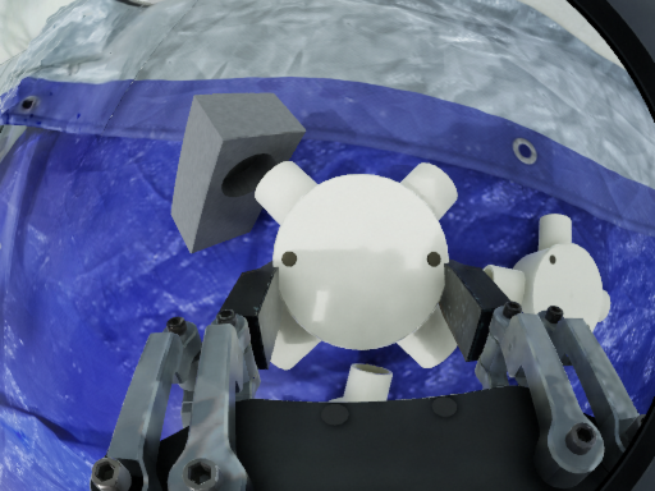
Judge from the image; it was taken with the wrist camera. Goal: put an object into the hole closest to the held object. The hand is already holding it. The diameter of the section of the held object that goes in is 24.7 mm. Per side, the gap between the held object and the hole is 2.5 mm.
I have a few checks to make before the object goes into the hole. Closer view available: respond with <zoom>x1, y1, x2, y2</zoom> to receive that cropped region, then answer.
<zoom>140, 20, 470, 350</zoom>
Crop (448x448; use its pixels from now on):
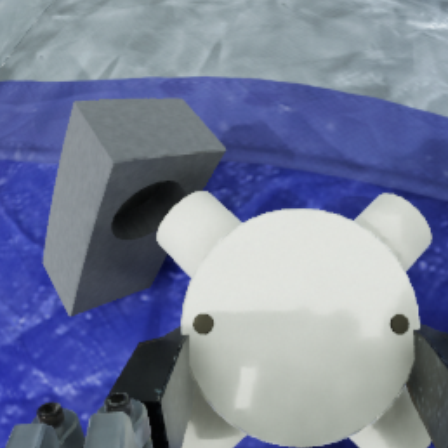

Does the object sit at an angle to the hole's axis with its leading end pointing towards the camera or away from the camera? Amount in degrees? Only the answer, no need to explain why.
4° towards

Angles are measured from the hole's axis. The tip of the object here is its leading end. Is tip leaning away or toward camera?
toward

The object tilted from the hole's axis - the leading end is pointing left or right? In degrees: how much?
9° left

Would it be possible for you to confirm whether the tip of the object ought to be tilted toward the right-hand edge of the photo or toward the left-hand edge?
It ought to be tilted toward the right-hand edge.

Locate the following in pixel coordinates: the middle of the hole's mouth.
[149, 211]

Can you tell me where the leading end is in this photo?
[183, 217]

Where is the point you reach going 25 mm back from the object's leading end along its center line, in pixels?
[233, 266]

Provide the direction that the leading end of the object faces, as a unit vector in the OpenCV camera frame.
[-0.70, -0.70, 0.12]

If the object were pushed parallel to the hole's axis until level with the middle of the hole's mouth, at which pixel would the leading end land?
[169, 198]
